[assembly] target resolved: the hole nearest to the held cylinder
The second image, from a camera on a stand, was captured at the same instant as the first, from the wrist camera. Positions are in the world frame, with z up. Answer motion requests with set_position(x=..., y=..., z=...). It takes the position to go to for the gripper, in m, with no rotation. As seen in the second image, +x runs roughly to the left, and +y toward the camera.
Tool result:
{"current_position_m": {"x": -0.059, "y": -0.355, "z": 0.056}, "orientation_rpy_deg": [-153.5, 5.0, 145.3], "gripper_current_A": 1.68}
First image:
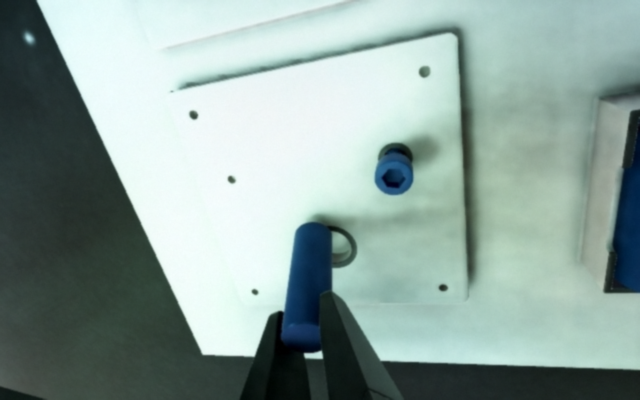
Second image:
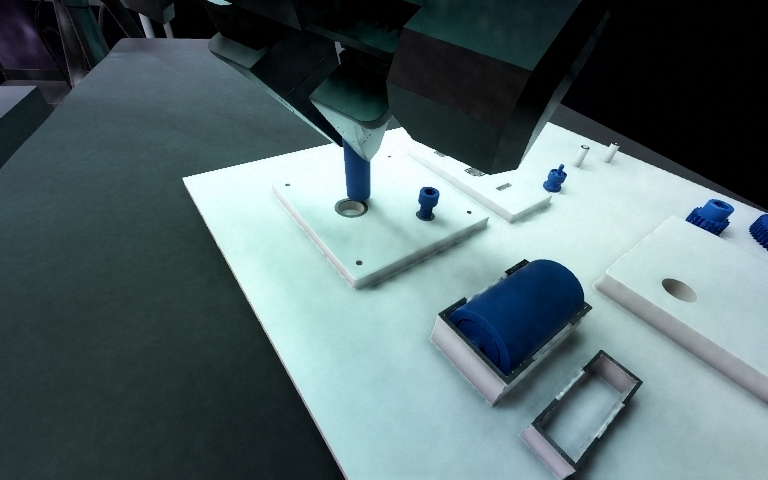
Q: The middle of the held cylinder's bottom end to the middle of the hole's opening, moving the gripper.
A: set_position(x=-0.055, y=-0.345, z=0.051)
